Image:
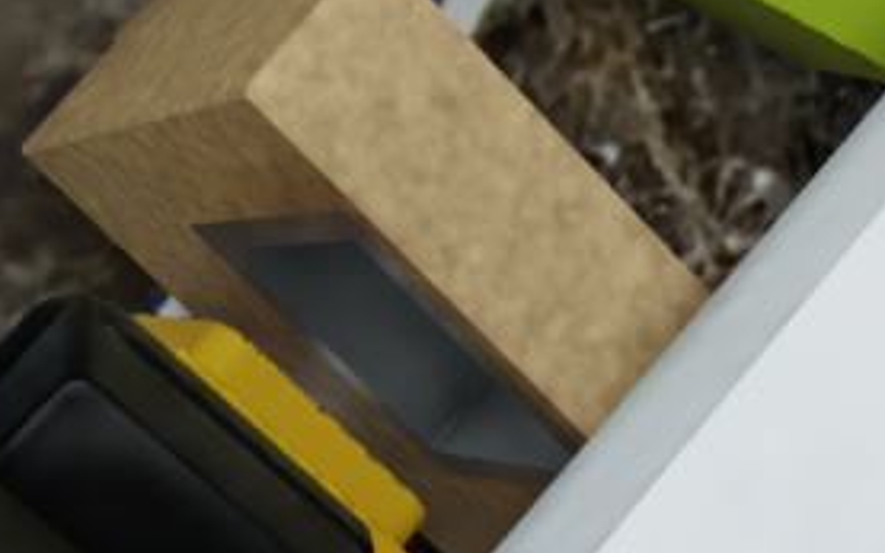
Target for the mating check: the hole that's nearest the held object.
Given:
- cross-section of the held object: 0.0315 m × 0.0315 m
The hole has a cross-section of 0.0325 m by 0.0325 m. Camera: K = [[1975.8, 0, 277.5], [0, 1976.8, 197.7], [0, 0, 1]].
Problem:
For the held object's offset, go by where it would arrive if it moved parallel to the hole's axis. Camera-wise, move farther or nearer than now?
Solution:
Farther

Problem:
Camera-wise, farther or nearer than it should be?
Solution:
Nearer
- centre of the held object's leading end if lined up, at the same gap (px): (309, 468)
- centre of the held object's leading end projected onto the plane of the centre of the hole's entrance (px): (371, 292)
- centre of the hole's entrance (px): (398, 356)
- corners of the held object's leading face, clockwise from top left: (126, 310), (228, 320), (440, 518), (316, 484)

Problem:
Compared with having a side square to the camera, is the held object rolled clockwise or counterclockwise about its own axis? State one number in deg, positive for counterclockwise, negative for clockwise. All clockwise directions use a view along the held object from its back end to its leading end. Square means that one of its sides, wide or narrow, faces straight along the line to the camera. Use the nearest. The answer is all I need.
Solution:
-20.6

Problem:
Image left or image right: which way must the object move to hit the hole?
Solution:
Image right

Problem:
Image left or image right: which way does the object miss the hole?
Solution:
Image left
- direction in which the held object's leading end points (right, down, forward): [0.61, -0.74, 0.28]
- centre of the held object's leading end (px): (276, 409)
